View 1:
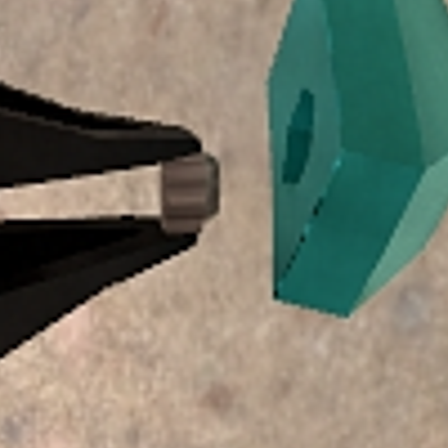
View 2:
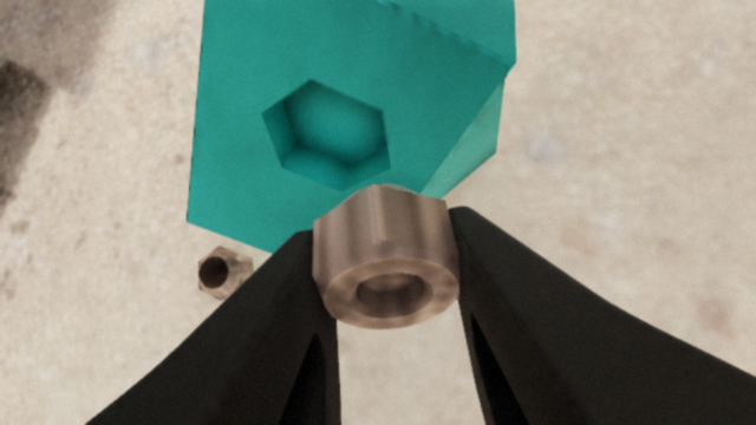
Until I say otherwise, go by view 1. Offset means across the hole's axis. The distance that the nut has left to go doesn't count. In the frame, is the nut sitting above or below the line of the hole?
Below
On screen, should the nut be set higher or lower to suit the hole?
higher
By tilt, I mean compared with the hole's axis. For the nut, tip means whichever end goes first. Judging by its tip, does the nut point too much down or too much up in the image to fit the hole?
up
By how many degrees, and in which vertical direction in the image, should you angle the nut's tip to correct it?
14° down
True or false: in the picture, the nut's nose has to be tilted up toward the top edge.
False
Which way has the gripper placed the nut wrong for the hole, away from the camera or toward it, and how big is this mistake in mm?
Away from the camera, 1.2 mm.
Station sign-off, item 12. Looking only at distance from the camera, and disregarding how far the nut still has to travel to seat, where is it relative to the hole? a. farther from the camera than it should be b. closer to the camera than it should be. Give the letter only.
a
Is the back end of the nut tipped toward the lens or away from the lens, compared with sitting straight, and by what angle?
Away from the lens, 5°
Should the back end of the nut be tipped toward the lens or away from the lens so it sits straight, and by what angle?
Toward the lens, 5°
